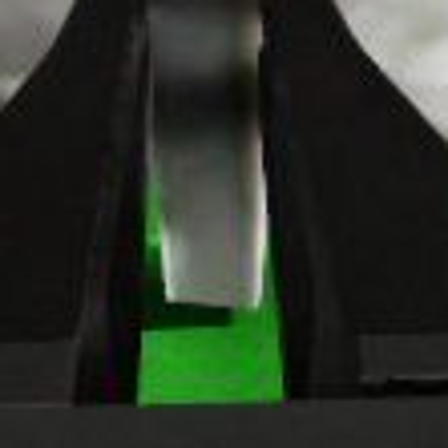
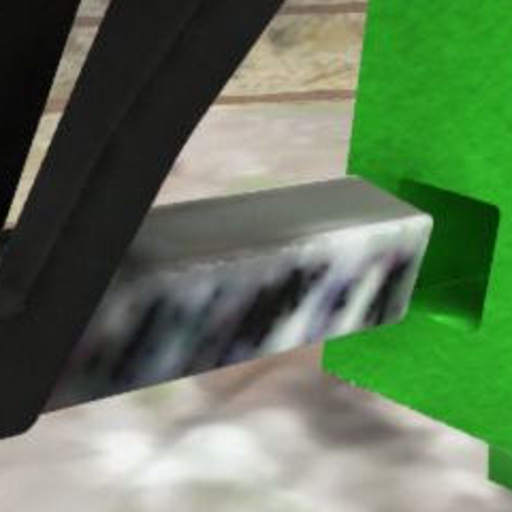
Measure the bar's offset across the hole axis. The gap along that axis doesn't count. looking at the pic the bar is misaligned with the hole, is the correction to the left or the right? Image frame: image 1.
to the left
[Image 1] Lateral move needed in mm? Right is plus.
-5.8 mm
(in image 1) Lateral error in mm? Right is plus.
5.8 mm
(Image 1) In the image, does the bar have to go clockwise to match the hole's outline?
No.
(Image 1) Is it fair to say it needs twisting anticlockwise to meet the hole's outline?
Yes
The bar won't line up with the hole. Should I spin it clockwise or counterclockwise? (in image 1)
Spin it 9° counterclockwise.
